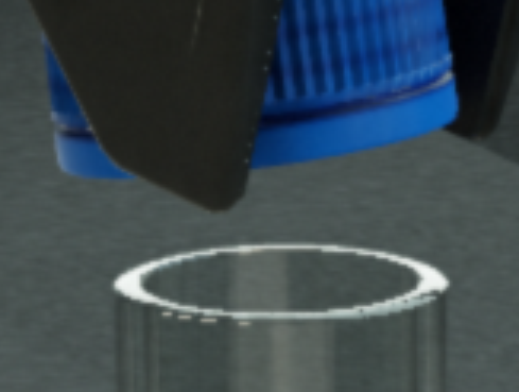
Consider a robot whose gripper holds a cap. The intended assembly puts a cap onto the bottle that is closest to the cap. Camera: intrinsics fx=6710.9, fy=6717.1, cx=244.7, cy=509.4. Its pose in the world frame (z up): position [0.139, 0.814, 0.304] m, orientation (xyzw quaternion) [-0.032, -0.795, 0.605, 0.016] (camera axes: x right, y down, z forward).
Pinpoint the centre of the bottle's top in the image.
(280,280)
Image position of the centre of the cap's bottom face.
(258,140)
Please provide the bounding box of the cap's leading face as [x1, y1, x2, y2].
[60, 102, 458, 179]
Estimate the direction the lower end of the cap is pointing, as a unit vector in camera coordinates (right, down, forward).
[0.13, 0.97, 0.19]
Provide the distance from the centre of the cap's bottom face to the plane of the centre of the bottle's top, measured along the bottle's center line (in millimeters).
11 mm
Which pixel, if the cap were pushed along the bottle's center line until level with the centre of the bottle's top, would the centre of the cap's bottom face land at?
(260,275)
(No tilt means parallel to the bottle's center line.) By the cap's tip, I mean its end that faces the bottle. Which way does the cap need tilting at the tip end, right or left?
Left
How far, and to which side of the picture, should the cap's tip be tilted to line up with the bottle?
7° to the left
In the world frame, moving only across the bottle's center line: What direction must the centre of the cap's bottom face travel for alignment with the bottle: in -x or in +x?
-x
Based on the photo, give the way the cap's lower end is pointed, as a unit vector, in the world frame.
[-0.12, 0.09, -0.99]
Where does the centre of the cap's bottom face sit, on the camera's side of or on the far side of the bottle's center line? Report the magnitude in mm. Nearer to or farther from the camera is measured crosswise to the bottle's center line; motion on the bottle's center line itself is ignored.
far side, 2 mm
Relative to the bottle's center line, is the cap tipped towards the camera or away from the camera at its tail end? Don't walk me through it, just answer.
away
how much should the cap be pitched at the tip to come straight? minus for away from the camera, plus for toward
-4°
